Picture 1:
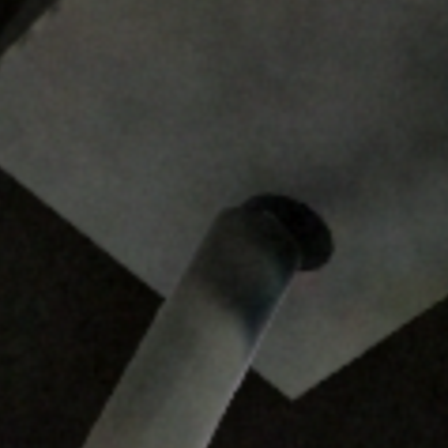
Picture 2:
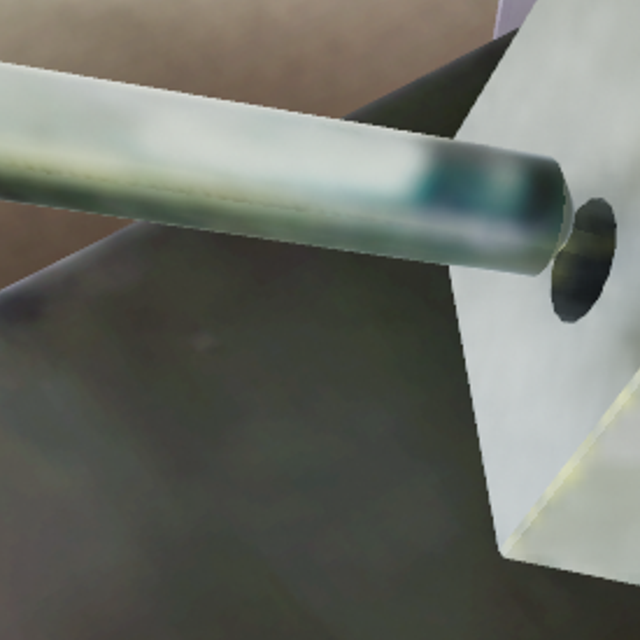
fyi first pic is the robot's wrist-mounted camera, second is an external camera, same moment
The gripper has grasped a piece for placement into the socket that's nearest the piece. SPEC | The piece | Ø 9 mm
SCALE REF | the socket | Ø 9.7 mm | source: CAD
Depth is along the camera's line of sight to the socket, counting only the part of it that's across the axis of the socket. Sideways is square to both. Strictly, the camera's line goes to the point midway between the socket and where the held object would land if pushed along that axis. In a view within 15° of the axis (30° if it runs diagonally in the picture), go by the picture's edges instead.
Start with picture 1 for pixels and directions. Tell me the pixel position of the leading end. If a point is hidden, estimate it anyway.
(265, 225)
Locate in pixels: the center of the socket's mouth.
(284, 233)
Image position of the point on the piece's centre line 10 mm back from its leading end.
(219, 308)
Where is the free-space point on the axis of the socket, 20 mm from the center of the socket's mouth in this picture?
(203, 389)
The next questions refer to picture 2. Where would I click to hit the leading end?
(563, 220)
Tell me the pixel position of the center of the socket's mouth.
(582, 260)
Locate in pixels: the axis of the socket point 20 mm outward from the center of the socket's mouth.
(341, 191)
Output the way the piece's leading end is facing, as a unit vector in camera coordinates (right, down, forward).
[0.93, 0.09, 0.36]
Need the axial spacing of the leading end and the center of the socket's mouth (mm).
1.9 mm
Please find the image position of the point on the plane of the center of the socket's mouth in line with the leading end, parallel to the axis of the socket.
(585, 227)
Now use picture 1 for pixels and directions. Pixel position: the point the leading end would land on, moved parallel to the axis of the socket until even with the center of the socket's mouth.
(272, 211)
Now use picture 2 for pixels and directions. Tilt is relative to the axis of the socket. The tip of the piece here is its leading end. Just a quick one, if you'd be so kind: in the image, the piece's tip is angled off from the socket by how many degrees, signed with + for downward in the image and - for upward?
-7°
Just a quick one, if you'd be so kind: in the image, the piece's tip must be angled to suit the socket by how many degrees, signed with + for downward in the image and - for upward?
+7°
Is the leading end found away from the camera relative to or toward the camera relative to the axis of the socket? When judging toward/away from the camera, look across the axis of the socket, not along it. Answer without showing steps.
away
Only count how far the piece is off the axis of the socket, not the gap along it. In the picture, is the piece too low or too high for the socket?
It's too high in the picture.
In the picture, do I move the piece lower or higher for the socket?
Move it lower in the picture.
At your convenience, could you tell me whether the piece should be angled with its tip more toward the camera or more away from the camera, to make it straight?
Away
